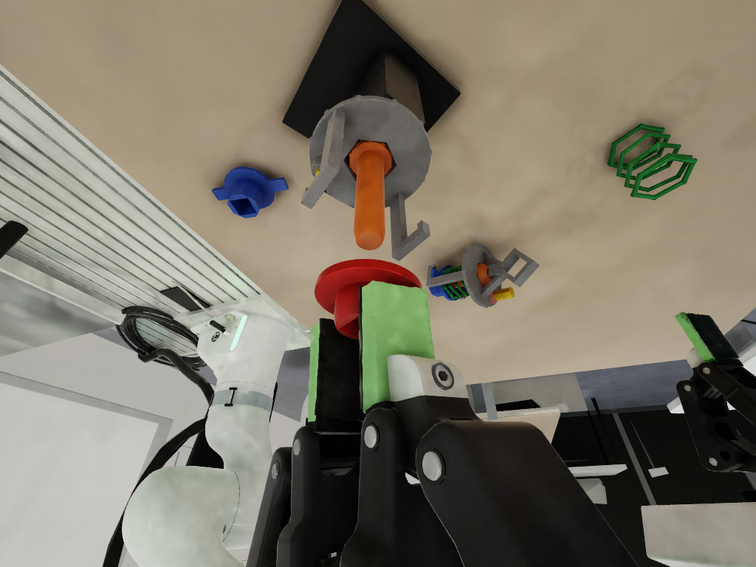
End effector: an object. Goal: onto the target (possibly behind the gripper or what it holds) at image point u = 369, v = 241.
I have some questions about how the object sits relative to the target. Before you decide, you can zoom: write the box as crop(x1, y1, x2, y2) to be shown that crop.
crop(300, 200, 480, 380)
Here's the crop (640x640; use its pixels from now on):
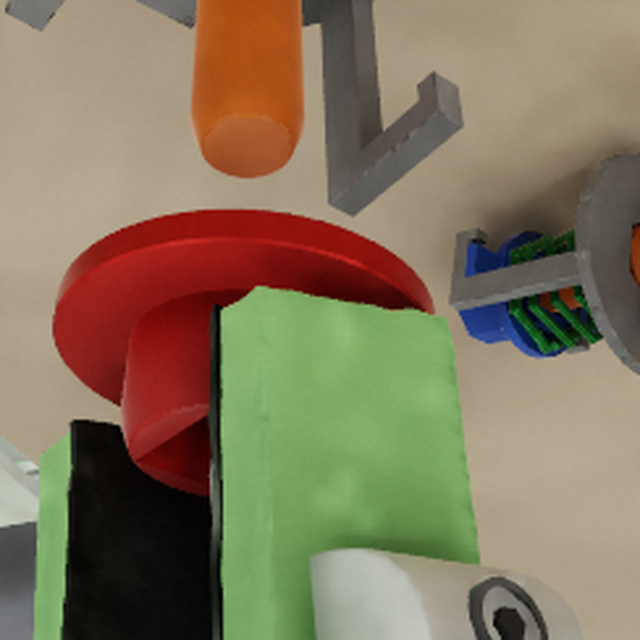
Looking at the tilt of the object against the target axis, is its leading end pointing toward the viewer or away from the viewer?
Toward
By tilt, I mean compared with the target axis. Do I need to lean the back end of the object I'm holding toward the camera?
Yes.
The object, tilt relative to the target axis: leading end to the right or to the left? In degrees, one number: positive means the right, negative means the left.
2
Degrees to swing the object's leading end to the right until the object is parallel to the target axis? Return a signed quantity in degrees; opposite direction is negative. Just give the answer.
-2
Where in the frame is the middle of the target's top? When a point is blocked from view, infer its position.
(246, 147)
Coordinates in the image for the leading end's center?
(246, 320)
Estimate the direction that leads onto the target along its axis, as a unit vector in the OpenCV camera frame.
[0.00, -0.81, 0.59]
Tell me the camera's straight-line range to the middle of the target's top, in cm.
13.5 cm
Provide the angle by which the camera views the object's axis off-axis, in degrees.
58°
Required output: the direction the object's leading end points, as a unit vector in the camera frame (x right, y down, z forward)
[0.04, -0.83, 0.55]
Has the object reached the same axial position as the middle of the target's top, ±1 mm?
No
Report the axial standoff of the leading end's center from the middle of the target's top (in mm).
25 mm
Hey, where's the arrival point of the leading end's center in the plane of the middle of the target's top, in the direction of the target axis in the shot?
(249, 149)
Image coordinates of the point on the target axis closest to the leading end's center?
(243, 319)
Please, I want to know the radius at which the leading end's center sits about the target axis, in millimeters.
0 mm
